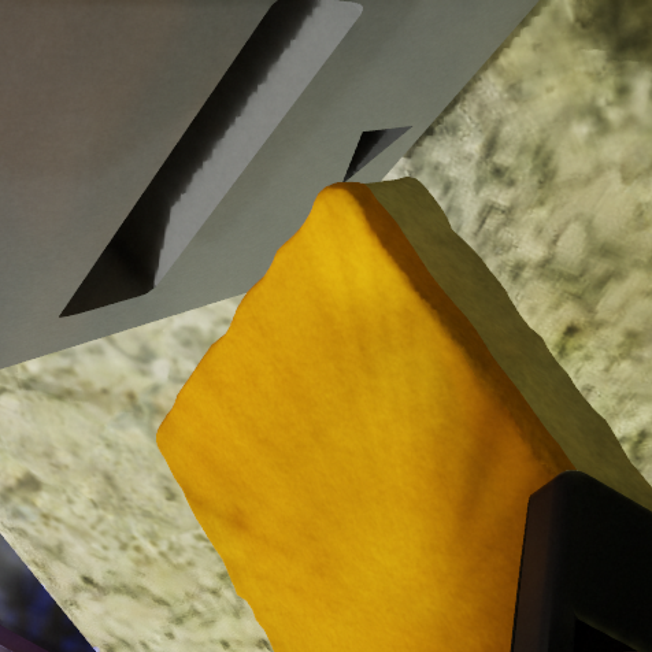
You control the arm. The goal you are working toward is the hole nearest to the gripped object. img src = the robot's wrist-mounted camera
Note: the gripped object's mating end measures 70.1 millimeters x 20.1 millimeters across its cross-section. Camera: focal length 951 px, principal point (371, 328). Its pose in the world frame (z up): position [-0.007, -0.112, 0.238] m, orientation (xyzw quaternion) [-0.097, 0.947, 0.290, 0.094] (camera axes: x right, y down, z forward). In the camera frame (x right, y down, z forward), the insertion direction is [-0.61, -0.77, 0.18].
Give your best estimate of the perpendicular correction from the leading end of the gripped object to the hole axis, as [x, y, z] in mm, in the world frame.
[-3.4, -9.6, 3.9]

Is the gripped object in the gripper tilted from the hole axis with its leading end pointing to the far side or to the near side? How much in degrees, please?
far side, 7°

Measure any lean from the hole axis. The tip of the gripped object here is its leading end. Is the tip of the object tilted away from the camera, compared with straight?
Yes

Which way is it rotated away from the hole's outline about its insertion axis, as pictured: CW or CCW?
CCW

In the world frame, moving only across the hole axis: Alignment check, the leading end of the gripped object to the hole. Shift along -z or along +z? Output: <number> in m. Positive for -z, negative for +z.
-0.0039

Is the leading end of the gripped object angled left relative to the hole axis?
no

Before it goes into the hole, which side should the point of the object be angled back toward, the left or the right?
It should be angled back toward the left.

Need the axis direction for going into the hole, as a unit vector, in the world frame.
[0.79, -0.45, -0.42]

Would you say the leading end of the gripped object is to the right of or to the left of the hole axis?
left

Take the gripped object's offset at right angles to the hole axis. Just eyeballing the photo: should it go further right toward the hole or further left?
It should go further right.

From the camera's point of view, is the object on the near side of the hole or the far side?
The far side.

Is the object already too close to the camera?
No

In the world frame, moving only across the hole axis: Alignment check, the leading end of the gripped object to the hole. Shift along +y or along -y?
-y

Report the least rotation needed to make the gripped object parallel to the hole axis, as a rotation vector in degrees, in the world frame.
[-4, -6, -1]
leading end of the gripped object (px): (266, 308)
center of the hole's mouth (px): (202, 172)
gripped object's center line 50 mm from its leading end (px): (432, 561)
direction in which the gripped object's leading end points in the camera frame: [-0.55, -0.78, 0.30]

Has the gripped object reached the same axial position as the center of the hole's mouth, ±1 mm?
no
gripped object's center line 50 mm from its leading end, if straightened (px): (449, 549)
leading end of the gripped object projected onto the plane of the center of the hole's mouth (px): (190, 209)
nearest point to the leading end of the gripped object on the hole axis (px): (282, 276)
